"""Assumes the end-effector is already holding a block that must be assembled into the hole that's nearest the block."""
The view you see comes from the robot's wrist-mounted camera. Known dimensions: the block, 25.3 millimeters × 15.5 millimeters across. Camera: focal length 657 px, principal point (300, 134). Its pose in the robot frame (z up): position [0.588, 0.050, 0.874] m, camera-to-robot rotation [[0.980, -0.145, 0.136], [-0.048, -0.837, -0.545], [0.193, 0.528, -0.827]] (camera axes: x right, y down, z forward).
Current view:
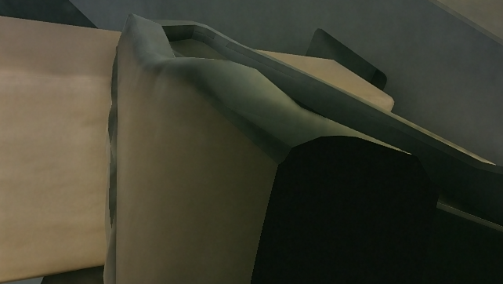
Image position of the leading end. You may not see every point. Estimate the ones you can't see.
(335, 143)
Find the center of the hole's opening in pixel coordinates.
(322, 117)
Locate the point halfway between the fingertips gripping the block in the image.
(202, 157)
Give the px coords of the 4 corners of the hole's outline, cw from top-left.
(317, 25), (389, 77), (328, 205), (267, 150)
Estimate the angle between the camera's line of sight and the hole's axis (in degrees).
41°
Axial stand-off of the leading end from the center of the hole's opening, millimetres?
4.1 mm
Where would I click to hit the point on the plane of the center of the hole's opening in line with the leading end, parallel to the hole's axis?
(350, 140)
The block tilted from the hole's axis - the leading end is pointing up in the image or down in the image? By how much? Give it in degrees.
down, 7°
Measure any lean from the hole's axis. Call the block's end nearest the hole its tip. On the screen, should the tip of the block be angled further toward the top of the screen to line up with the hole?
Yes
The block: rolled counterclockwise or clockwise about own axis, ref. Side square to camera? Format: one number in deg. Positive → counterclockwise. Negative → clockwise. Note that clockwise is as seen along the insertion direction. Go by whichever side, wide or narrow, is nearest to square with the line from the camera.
-31
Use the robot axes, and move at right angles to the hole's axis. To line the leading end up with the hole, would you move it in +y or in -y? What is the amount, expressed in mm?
+y, 1.8 mm
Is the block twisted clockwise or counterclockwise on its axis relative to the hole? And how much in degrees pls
counterclockwise, 4°
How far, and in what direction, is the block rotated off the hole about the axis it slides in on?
4 degrees counterclockwise
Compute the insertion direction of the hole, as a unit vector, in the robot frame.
[0.77, -0.33, -0.54]
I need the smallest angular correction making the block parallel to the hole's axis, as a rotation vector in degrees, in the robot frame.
[4, 2, 5]
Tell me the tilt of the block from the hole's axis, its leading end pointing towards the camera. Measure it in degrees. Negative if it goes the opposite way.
-1
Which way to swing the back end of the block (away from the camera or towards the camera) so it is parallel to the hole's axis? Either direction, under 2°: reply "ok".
ok
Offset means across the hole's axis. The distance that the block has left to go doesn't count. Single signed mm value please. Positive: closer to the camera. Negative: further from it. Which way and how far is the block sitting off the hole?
5.3
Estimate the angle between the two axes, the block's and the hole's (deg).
7°
